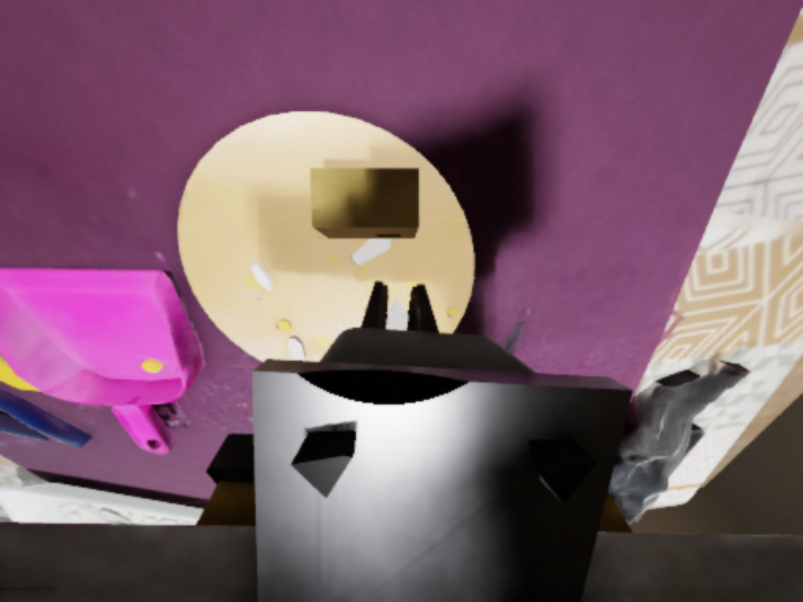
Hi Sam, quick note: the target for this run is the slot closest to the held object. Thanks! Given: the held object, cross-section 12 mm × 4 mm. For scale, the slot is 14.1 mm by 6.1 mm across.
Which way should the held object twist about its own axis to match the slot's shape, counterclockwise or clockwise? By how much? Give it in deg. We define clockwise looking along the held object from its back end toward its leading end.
Hard to tell from this view: somewhere between 33° clockwise and 0°. A closer look or another angle would help.
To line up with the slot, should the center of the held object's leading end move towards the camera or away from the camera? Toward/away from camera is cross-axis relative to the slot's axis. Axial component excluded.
Away
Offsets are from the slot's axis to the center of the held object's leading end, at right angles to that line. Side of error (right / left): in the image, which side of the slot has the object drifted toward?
Right
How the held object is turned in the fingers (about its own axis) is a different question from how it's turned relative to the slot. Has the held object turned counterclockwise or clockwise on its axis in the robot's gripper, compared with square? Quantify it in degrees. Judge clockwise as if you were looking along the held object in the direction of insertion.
Hard to tell from this view: somewhere between 19° clockwise and 14° counterclockwise. A closer look or another angle would help.
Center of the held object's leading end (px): (396, 299)
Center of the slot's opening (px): (389, 235)
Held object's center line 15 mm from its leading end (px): (397, 327)
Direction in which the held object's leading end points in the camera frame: [-0.04, -1.00, -0.09]
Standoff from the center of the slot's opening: 36.4 mm
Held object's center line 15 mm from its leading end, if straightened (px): (396, 327)
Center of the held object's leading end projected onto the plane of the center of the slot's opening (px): (395, 229)
